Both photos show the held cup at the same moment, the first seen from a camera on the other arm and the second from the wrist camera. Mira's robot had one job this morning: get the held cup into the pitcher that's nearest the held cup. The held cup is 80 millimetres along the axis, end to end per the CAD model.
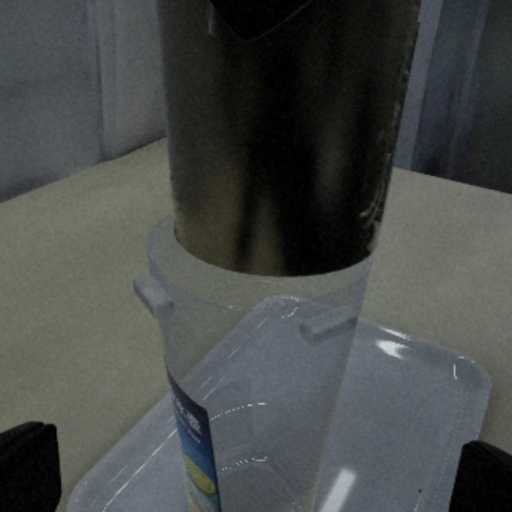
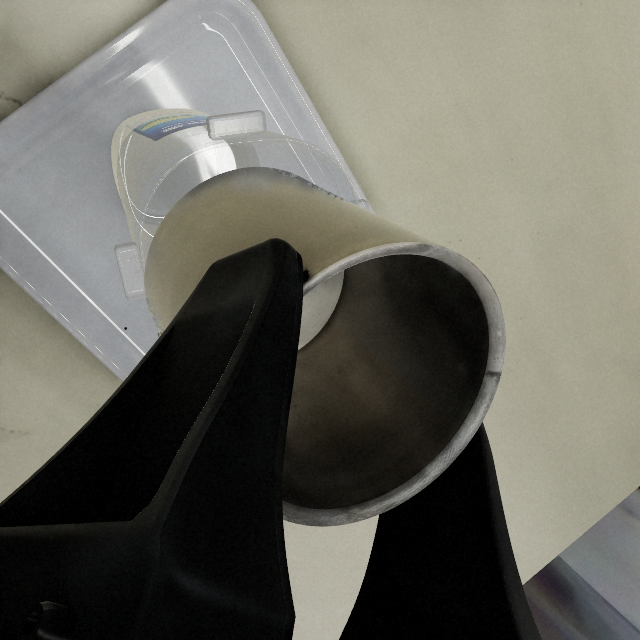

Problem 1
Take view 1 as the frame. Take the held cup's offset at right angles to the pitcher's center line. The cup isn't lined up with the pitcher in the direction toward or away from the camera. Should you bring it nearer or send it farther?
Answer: Farther
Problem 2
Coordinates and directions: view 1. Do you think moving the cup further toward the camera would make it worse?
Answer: Yes
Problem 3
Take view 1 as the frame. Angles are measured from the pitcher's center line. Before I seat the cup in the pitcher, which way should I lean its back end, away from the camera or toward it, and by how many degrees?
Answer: Toward the camera, by 4 degrees.
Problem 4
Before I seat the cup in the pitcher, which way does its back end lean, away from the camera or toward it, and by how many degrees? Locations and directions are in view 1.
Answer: Away from the camera, by 4 degrees.
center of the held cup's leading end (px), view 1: (276, 229)
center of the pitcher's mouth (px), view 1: (258, 241)
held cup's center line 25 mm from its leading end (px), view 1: (280, 155)
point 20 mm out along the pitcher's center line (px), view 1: (260, 187)
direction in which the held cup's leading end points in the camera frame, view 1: [-0.04, 0.82, 0.57]
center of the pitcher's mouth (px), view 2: (261, 254)
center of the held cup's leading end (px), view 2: (252, 274)
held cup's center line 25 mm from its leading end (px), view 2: (282, 302)
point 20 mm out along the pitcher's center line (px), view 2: (280, 273)
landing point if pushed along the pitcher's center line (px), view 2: (246, 268)
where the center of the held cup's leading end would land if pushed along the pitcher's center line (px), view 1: (275, 246)
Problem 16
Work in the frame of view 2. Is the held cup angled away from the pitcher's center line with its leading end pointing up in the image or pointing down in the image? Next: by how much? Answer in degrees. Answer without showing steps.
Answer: 1° up
